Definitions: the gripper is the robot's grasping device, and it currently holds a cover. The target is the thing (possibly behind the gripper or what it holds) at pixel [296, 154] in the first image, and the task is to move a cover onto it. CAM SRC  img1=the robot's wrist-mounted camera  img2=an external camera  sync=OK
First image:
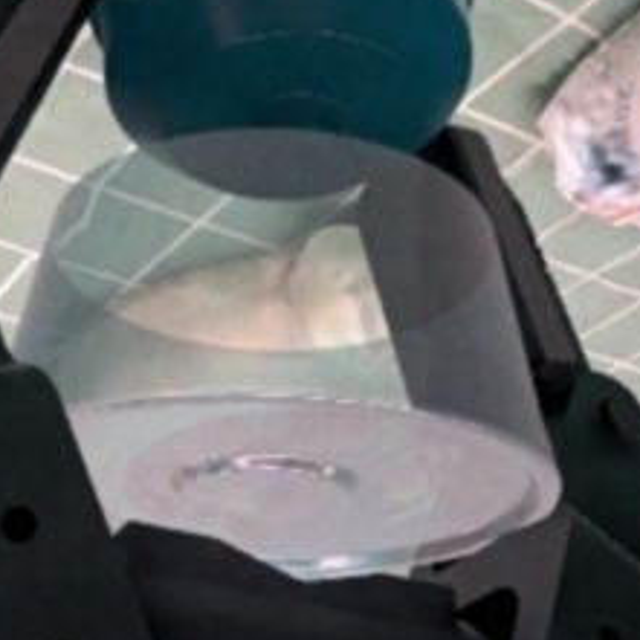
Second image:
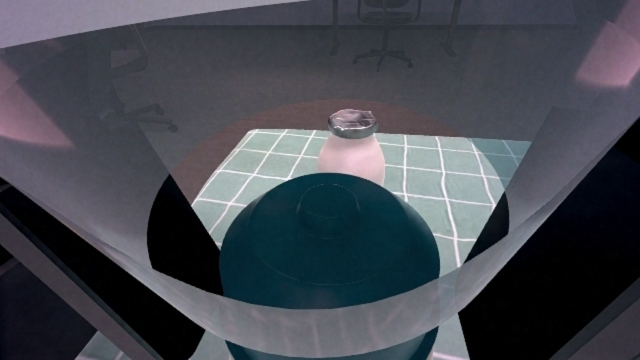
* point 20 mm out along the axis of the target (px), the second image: (326, 89)
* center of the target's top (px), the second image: (327, 198)
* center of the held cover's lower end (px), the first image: (272, 258)
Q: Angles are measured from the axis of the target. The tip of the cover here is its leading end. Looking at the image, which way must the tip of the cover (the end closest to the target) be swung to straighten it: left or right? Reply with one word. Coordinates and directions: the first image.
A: left
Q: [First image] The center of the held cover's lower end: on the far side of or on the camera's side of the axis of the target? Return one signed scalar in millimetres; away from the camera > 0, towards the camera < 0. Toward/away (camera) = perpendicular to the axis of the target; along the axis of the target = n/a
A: +5.4
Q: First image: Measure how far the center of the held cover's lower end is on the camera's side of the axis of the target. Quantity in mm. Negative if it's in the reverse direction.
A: -5.4
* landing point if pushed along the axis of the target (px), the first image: (268, 186)
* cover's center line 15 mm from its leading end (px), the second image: (311, 72)
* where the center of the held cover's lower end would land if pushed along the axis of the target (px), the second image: (323, 223)
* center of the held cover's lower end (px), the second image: (322, 175)
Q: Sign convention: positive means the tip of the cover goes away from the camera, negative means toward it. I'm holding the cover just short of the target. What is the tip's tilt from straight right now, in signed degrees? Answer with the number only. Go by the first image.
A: -3
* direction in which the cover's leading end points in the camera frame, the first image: [0.02, -0.82, 0.58]
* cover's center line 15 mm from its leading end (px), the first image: (268, 390)
